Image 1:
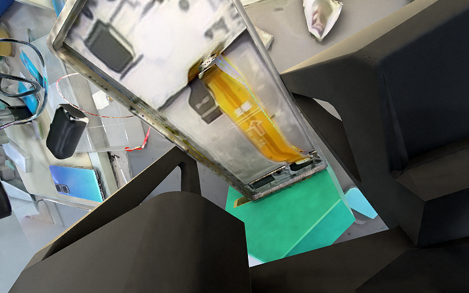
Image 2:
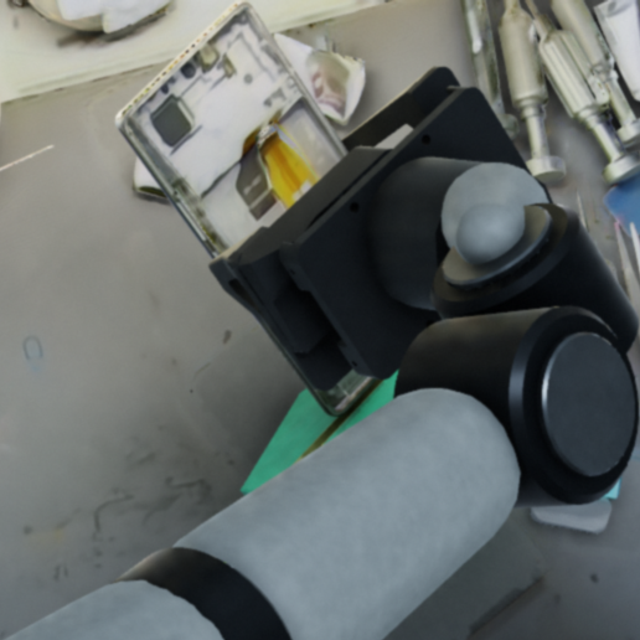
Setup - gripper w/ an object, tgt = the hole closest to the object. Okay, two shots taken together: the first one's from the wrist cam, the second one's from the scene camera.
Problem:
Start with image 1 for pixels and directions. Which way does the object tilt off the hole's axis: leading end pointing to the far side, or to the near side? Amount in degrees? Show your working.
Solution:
If it were straight, the object would be seen about 46° from end-on
It's seen about 36° from end-on
Its rear end leans 46 - 36 = 10° to the near side, so its leading end points to the far side
Answer: far side, 10°
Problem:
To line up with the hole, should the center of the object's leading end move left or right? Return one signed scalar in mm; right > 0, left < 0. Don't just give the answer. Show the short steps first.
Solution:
Leading end at (286, 183), hole at (267, 190)
Gap along the axis ≈ 2.8 mm
Pushed straight in, it lands at (288, 185)
Its miss has a component of 18.2 px right
Scale that way ≈ 1.08 px/mm
Offset = 18.2 / 1.08 = 16.9 mm
Answer: -16.9
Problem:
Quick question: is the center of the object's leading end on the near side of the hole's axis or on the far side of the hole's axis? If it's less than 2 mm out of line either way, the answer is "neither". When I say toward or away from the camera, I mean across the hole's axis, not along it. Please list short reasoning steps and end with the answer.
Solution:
Image 1: leading end at (286, 183), hole at (267, 190)
Image 2: leading end at (391, 362), hole at (357, 401)
Let g be the gap along the axis, d the offset away from image 1's camera, and s the offset to the right in image 1
s ≈ 16.9 mm
In image 1 it looks -7.5 mm out along the axis: 0.75 g + 0.66 d - 0.04 s = -7.5
In image 2 it looks 21.5 mm across the axis (right is positive): -0.68 d + 0.74 s = 21.5
Solving: g = 2.5 mm, d = -13.2 mm
Answer: near side
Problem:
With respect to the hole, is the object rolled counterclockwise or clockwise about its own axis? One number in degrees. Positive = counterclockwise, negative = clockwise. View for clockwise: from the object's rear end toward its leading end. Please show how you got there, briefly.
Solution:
Across its leading end, its midline runs from (253, 199) to (326, 165)
Matched to the hole, that would run from (252, 196) to (327, 168)
So it's rolled about 5° counterclockwise
Answer: 5
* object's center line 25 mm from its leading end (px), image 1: (273, 169)
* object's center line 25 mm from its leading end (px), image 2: (360, 317)
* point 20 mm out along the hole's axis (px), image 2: (327, 367)
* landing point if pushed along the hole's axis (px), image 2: (395, 366)
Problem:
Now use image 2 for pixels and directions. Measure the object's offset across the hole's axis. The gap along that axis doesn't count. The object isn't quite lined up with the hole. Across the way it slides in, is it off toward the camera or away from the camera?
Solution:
away
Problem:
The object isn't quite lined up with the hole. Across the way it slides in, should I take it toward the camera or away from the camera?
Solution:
toward
